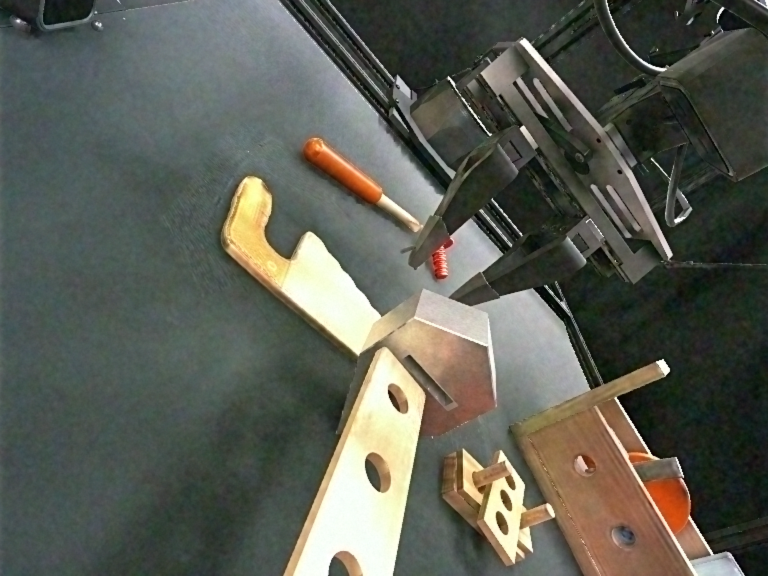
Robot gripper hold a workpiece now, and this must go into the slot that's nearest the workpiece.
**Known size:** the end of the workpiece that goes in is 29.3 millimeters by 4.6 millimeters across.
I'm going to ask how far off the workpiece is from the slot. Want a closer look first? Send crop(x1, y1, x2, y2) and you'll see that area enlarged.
crop(200, 206, 570, 576)
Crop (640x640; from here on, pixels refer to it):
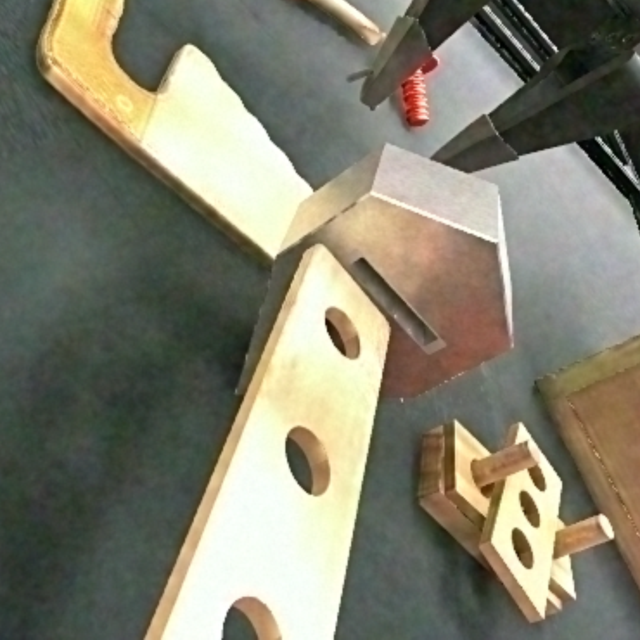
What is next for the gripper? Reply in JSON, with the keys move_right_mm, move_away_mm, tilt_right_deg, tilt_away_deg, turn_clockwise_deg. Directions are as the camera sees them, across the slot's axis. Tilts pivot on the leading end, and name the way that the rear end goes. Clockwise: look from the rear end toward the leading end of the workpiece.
{"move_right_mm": 11.7, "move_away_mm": 3.2, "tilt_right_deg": 0, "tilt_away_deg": 3, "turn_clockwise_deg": -2}
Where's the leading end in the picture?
(349, 286)
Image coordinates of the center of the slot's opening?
(393, 302)
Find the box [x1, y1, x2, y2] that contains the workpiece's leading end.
[306, 239, 390, 331]
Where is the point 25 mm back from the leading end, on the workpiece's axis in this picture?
(330, 349)
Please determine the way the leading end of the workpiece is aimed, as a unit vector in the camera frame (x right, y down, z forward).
[0.19, -0.38, 0.90]
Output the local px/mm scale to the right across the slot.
4.0
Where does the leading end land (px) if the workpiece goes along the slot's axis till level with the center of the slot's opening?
(350, 281)
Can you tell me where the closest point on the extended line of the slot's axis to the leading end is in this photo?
(392, 308)
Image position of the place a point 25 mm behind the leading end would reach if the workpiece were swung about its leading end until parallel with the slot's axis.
(329, 354)
